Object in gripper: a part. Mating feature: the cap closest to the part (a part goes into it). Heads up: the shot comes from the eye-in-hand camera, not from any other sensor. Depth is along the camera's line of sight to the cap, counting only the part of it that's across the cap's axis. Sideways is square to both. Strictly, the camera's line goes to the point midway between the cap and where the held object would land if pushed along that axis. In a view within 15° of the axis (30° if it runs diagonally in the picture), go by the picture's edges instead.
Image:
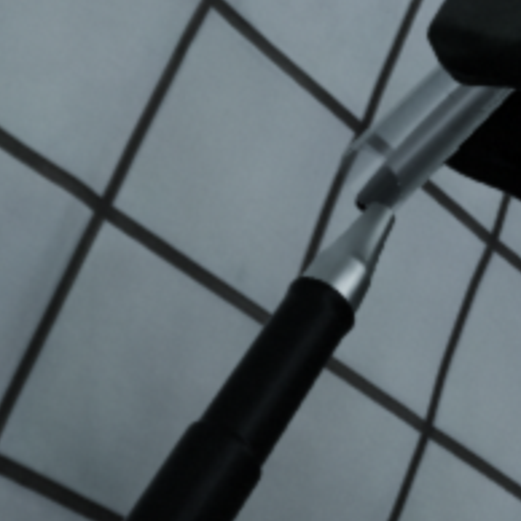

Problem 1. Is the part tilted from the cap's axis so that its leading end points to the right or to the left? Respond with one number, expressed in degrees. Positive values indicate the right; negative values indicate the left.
-9
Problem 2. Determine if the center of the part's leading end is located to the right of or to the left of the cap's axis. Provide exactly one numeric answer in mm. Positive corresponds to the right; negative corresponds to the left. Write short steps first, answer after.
Leading end at (383, 211), cap at (370, 181)
Gap along the axis ≈ 3.4 mm
Pushed straight in, it lands at (398, 195)
Its miss has a component of 30.4 px to the right
Scale that way ≈ 8.14 px/mm
Offset = 30.4 / 8.14 = 3.7 mm
Answer: 3.7
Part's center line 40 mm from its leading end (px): (207, 477)
